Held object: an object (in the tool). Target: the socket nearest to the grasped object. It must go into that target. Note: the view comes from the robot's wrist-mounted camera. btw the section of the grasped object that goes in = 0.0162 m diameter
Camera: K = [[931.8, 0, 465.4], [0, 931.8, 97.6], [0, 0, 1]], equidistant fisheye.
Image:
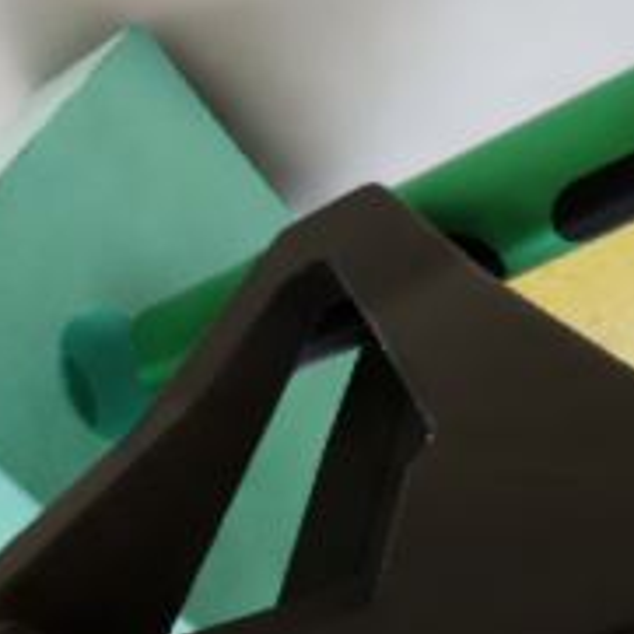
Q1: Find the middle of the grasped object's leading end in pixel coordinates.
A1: [167, 361]

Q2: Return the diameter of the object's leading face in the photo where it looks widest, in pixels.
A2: 118 px

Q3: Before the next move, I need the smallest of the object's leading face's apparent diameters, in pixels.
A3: 68 px

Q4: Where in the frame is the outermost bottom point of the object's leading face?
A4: [192, 415]

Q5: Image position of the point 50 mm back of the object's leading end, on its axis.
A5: [491, 213]

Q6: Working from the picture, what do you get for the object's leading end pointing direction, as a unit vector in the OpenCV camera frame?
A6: [-0.87, 0.45, 0.22]

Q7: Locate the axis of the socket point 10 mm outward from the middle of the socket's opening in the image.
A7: [164, 354]

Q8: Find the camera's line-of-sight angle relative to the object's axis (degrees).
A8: 53.8°

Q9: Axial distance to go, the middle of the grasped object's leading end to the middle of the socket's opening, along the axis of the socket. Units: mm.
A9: 4.7 mm

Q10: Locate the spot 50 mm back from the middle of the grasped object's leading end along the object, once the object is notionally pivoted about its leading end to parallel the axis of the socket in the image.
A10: [483, 228]

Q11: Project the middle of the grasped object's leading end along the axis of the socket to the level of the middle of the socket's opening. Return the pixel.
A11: [145, 370]

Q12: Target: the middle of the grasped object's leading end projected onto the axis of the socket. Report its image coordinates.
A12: [137, 365]

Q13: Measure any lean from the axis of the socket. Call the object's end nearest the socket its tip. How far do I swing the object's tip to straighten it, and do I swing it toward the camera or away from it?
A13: 5.9°, away from the camera

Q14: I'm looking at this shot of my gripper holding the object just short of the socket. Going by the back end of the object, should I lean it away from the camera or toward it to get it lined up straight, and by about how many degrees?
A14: Toward the camera, 5.9°

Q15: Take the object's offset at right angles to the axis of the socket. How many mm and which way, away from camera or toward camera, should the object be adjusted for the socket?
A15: 5.9 mm toward the camera.

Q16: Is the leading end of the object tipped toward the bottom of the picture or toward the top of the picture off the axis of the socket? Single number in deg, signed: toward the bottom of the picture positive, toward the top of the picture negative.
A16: 1.3
